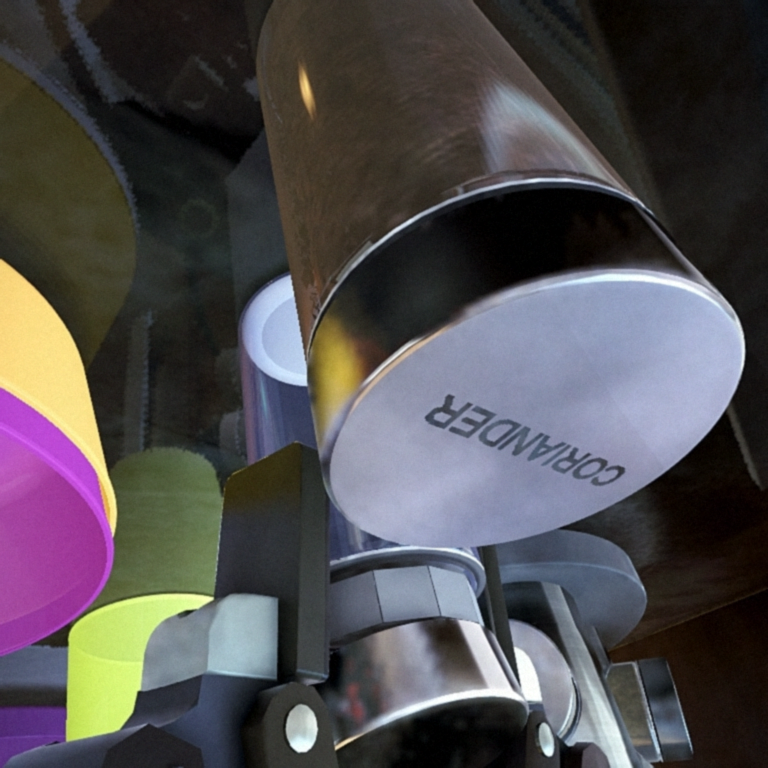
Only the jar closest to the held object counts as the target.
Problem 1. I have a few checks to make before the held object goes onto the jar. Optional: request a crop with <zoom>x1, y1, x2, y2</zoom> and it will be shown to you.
<zoom>170, 388, 550, 768</zoom>
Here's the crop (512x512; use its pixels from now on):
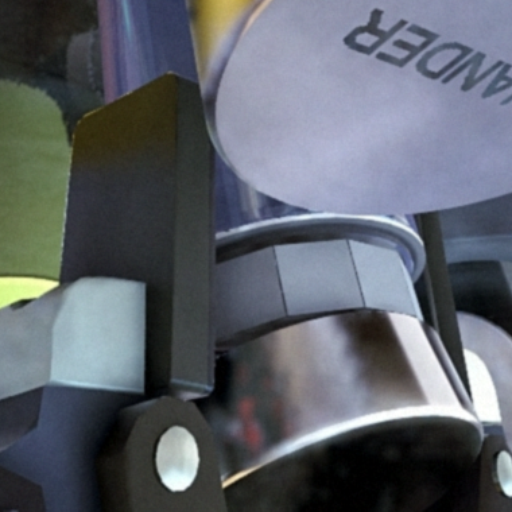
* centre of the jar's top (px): (292, 369)
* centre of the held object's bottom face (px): (287, 409)
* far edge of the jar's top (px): (299, 408)
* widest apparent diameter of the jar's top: 283 px
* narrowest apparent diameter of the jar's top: 92 px
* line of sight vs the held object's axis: 68°
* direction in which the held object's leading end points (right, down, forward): [-0.32, -0.62, 0.71]
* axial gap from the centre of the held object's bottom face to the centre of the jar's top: 4.7 mm
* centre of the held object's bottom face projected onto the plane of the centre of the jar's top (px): (280, 372)
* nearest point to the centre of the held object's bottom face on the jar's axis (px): (299, 406)
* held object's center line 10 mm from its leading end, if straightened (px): (304, 496)
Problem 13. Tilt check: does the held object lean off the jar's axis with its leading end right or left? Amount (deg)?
left, 8°
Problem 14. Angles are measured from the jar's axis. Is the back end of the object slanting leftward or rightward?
It slants rightward.
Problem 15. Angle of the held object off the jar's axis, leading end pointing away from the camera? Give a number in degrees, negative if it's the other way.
7
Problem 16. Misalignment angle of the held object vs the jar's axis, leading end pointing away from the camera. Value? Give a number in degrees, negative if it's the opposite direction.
7
